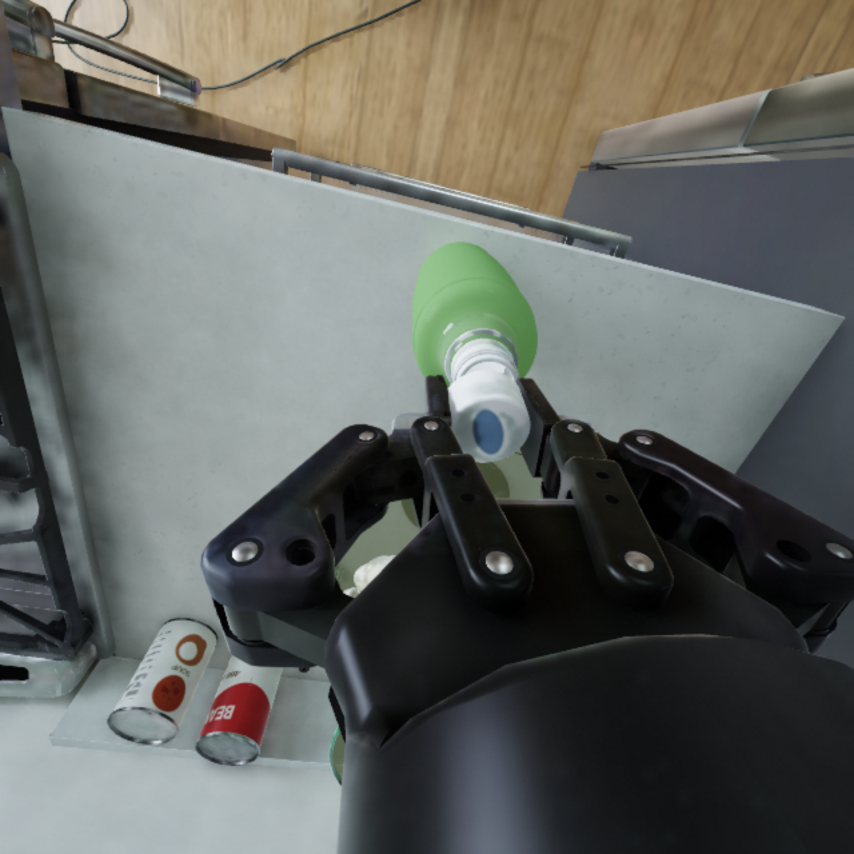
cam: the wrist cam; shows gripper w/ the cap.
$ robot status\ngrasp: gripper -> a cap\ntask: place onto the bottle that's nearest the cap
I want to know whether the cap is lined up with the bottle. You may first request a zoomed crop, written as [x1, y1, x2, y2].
[410, 310, 560, 460]
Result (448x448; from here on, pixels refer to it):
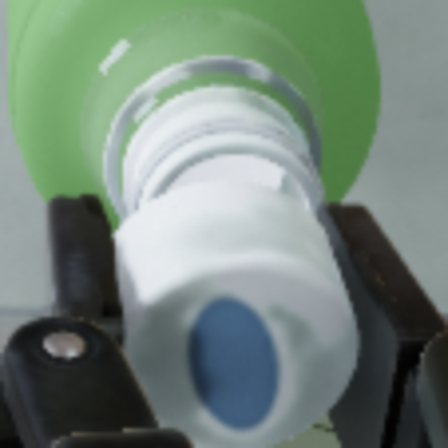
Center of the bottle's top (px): (231, 229)
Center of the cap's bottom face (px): (213, 281)
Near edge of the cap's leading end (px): (184, 185)
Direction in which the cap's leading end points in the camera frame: [-0.04, -0.62, 0.78]
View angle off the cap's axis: 36.6 deg
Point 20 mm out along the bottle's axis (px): (252, 295)
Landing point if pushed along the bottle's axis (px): (197, 219)
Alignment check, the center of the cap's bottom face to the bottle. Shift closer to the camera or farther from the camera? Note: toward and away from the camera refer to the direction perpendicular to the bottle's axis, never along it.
Farther
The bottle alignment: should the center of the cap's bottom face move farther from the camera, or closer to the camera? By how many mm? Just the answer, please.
Farther, 3 mm
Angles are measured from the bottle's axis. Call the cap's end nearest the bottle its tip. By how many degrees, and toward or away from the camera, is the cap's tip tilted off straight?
8.9 degrees, toward the camera.
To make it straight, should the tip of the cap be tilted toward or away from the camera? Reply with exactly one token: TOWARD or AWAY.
AWAY
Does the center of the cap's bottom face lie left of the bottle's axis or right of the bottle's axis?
Left
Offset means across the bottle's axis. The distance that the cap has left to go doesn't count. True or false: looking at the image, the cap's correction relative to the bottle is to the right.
True
